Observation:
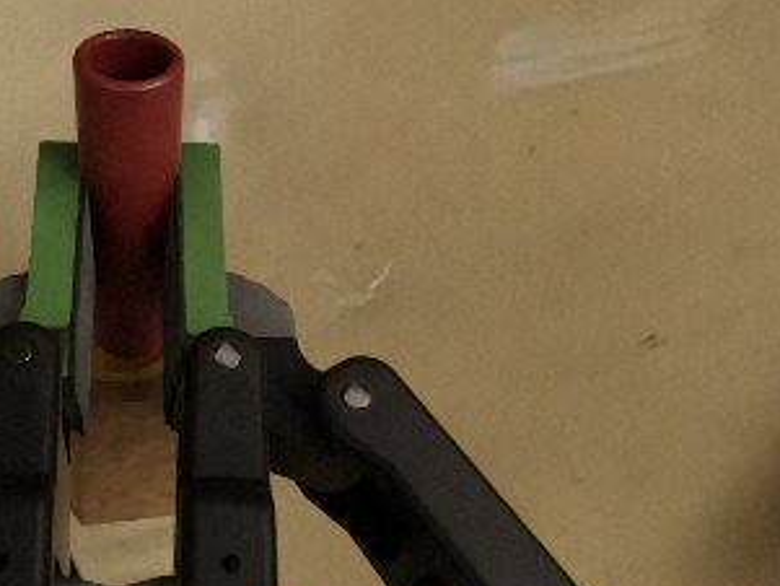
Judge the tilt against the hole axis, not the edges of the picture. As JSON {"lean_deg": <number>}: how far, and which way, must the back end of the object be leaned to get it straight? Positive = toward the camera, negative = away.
{"lean_deg": -4}

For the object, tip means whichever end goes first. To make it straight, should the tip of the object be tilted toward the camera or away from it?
The tip should be tilted 4° toward the camera.

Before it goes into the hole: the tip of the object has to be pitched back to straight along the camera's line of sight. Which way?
Toward the lens

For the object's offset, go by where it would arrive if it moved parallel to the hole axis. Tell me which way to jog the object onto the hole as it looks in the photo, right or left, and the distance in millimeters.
Left, 1.6 millimeters

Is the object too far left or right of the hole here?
right

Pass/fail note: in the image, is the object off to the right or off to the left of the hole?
Off to the right
